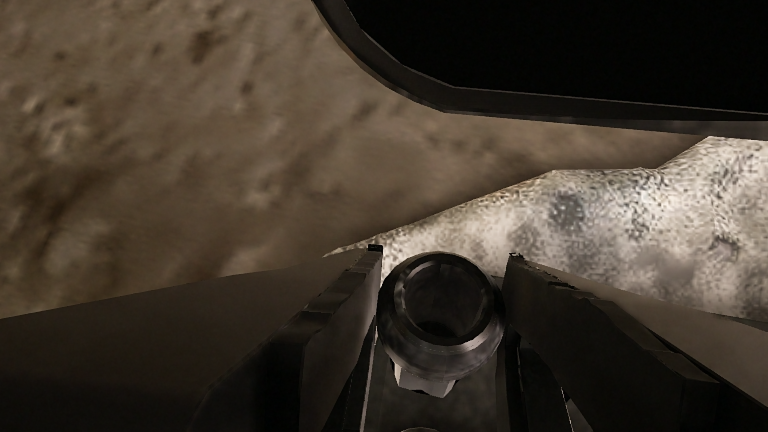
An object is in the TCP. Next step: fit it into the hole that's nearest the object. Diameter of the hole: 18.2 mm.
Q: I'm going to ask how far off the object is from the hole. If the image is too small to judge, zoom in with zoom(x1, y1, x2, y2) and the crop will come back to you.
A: zoom(320, 212, 540, 432)
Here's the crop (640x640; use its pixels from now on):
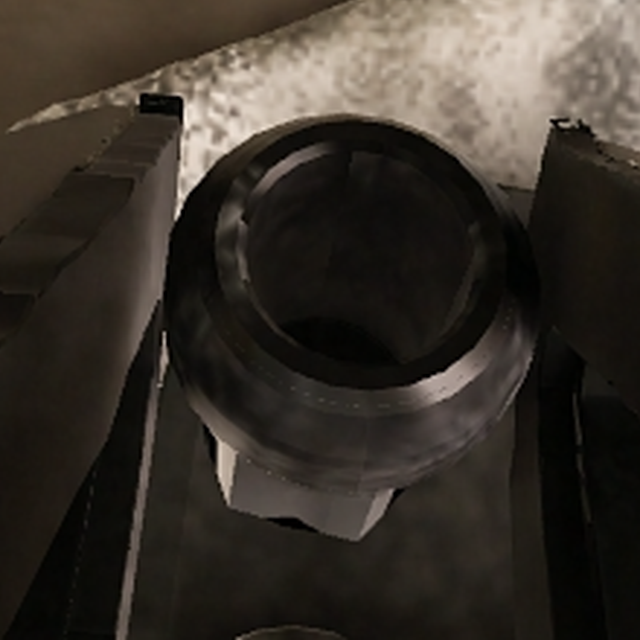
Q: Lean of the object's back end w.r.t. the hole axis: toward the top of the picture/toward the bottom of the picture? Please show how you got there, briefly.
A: Lower end at (316, 418)
20 mm back along its center line: (345, 307)
If it were straight, that would be at (324, 384)
The difference has a component of 78.3 px toward the top of the picture
At about 17.4 px/mm, that's 78.3 / 17.4 = 4.5 mm
Its back end leans asin(4.5 / 20) = 13° that way, so its lower end points toward the bottom of the picture
Final answer: up
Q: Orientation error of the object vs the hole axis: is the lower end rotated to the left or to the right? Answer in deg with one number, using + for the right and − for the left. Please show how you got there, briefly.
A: Lower end at (316, 418)
20 mm back along its center line: (345, 307)
If it were straight, that would be at (324, 384)
The difference has a component of 23.4 px to the right
At about 17.29 px/mm, that's 23.4 / 17.29 = 1.4 mm
Its back end leans asin(1.4 / 20) = 4° that way, so its lower end points to the left
Final answer: -4
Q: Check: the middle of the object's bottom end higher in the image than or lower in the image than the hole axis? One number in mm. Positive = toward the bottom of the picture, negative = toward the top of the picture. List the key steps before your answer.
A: Lower end at (316, 418), hole at (315, 412)
Gap along the axis ≈ 22.4 mm
Pushed straight in, it lands at (309, 446)
Its miss has a component of 33.5 px toward the bottom of the picture
Scale that way ≈ 12.69 px/mm
Offset = 33.5 / 12.69 = 2.6 mm
Final answer: 2.6
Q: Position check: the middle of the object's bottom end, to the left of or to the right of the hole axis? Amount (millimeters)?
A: left, 0.5 mm
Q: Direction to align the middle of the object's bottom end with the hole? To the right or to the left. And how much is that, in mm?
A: right, 0.5 mm
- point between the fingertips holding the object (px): (349, 211)
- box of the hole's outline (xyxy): [201, 299, 429, 532]
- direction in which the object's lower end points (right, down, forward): [-0.02, 0.53, 0.85]
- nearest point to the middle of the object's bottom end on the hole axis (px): (323, 379)
